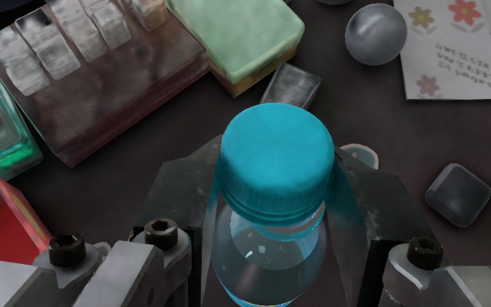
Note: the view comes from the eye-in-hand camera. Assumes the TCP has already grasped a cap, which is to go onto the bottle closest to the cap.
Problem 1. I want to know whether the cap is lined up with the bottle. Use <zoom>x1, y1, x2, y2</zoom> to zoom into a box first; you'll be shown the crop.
<zoom>160, 87, 380, 307</zoom>
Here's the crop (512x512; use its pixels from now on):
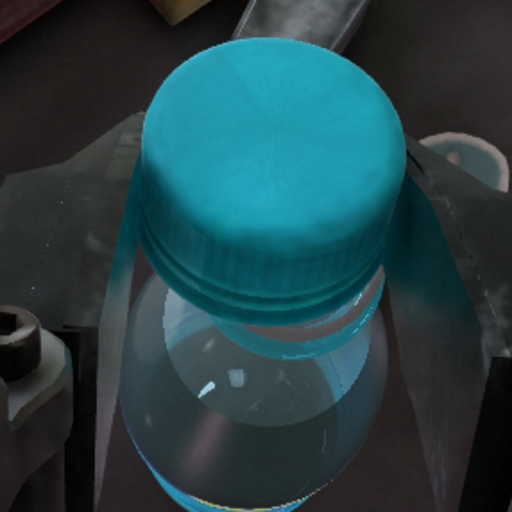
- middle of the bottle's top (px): (298, 234)
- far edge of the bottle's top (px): (321, 156)
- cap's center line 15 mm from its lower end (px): (274, 141)
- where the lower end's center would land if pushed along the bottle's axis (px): (255, 240)

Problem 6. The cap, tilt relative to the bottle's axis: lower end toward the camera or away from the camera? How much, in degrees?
toward, 14°

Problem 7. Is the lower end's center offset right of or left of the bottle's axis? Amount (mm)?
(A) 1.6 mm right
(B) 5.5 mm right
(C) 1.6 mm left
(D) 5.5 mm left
D

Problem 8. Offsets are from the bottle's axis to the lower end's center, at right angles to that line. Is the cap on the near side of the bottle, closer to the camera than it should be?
Yes

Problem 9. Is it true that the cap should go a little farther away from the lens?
Yes
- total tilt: 14°
